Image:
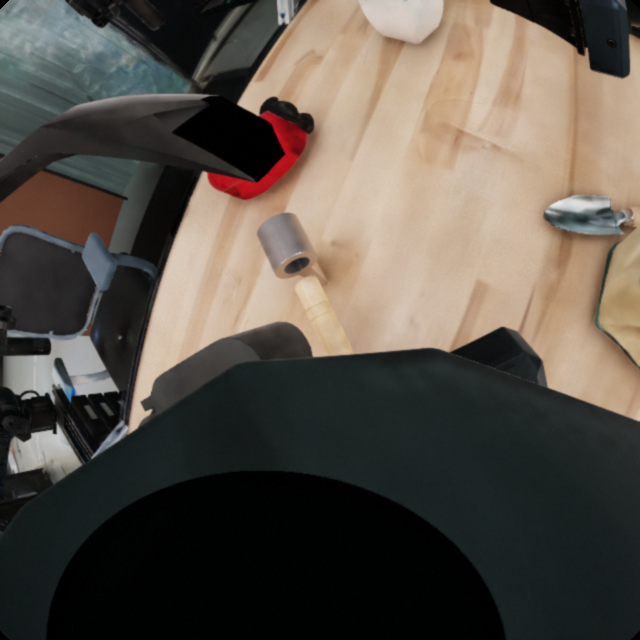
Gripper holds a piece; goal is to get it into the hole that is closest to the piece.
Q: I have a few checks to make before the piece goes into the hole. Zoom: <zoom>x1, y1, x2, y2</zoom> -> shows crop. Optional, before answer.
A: <zoom>240, 210, 380, 350</zoom>
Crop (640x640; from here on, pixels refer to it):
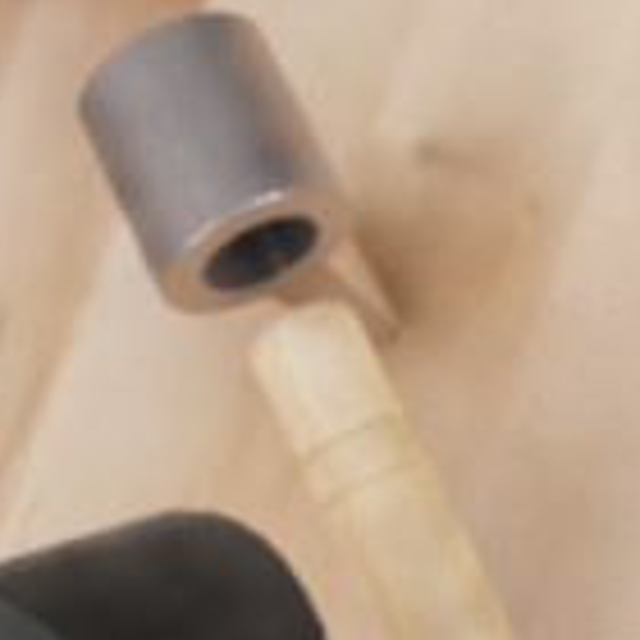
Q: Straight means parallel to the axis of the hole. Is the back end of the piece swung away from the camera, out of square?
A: Yes
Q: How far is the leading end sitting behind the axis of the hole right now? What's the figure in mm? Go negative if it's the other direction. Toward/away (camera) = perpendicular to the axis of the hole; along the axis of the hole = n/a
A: 12.7
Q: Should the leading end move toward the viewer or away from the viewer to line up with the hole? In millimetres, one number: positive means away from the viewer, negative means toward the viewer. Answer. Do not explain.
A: -12.7
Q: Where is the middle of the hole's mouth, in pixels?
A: [261, 254]
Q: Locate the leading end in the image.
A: [291, 315]
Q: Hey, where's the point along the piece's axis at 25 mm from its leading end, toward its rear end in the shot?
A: [368, 468]
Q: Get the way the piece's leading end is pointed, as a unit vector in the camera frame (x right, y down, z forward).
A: [-0.45, -0.89, 0.04]
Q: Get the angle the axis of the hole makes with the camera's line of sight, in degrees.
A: 65.6°
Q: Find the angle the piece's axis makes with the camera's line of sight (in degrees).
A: 79.5°
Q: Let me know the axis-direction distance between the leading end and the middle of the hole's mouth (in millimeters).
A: 5.2 mm
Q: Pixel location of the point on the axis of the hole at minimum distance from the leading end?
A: [276, 285]
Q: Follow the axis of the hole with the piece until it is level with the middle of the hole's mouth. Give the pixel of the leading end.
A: [276, 286]
